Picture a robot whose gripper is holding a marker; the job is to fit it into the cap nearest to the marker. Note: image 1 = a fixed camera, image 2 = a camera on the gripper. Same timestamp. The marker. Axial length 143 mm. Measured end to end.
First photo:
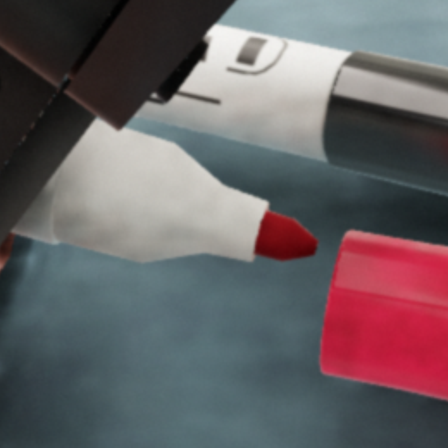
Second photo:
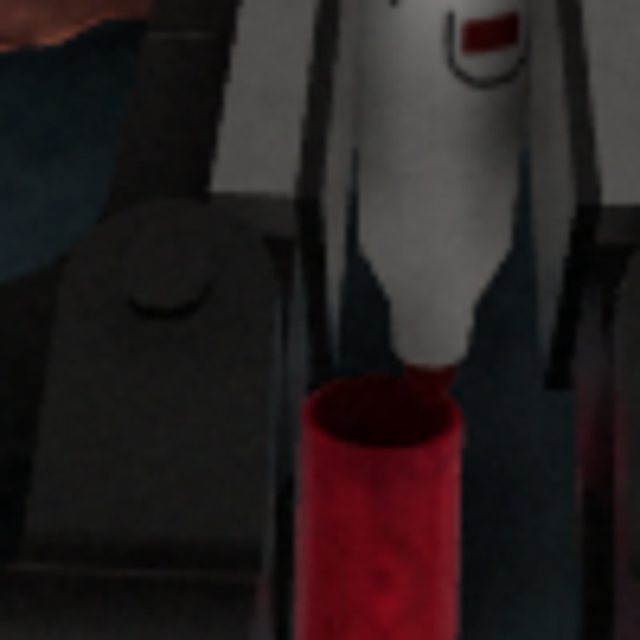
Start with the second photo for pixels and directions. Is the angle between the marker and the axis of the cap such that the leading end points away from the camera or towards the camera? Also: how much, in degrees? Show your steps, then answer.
If it were straight, the marker would be seen about 61° from end-on
It's seen about 54° from end-on
Its back end leans 61 - 54 = 7° towards the camera, so its leading end points away from the camera
So: Away, 7 deg
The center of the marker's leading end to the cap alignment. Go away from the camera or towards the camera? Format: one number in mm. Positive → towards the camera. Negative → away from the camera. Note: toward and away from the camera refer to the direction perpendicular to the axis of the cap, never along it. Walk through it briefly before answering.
The second photo: leading end at [427, 401], cap at [381, 411]
The first photo: leading end at [316, 248], cap at [334, 301]
Let g be the gap along the axis, d the offset away from the second photo's camera, and s the offset to the right in the second photo
s ≈ 4.1 mm
In the second photo it looks 1.0 mm out along the axis: 0.87 g + 0.49 d - 0.01 s = 1.0
In the first photo it looks -5.0 mm across the axis (down is positive): 0.8 d - 0.6 s = -5.0
Solving: g = 3.0 mm, d = -3.2 mm
So: -3.2
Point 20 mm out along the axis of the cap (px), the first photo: [145, 265]
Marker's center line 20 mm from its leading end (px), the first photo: [130, 195]
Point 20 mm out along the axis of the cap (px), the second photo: [388, 212]
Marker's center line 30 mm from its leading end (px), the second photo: [440, 97]
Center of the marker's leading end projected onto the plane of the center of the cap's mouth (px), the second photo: [426, 430]
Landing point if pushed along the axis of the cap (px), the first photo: [345, 253]
